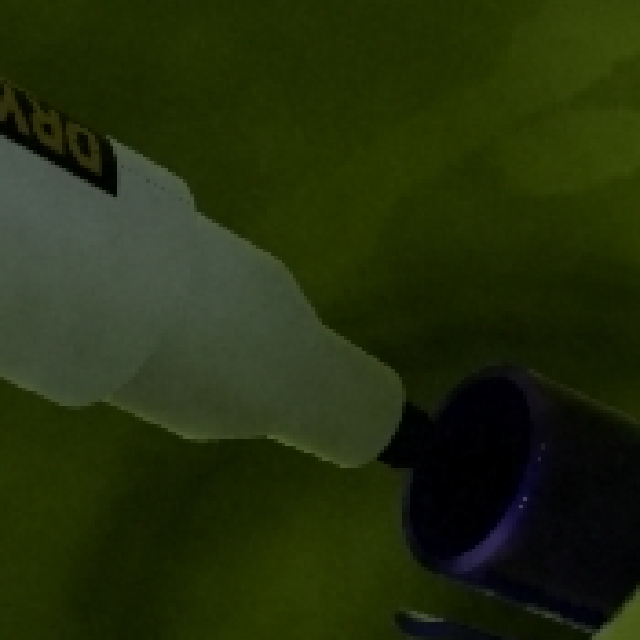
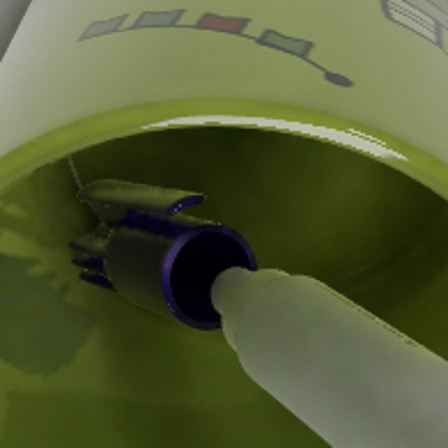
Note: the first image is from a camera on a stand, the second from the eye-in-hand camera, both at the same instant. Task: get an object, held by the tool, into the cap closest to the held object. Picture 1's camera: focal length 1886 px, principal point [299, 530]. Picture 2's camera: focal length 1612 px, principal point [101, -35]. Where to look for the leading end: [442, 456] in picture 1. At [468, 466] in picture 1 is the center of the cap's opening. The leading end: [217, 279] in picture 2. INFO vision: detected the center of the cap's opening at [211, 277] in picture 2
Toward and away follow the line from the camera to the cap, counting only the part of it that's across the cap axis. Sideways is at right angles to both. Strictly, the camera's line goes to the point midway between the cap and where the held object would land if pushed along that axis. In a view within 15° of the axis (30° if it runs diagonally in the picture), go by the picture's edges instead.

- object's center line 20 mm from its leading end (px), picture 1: [221, 343]
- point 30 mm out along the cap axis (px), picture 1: [87, 308]
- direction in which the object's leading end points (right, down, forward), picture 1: [0.73, 0.32, 0.61]
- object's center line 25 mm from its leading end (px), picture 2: [280, 326]
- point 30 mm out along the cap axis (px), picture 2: [314, 311]
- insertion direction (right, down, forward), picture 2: [-0.38, 0.03, 0.93]
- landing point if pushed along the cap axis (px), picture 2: [210, 277]
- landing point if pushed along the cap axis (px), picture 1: [469, 467]

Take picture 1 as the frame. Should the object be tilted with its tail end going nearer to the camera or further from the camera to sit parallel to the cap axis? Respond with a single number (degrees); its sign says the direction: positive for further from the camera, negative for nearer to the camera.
8

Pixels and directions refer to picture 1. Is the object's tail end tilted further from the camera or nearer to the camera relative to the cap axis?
nearer

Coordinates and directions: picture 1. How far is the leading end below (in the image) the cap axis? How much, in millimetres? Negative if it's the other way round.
0

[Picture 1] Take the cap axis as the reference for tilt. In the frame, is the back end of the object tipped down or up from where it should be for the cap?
up

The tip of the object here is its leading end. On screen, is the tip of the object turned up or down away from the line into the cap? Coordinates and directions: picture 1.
down
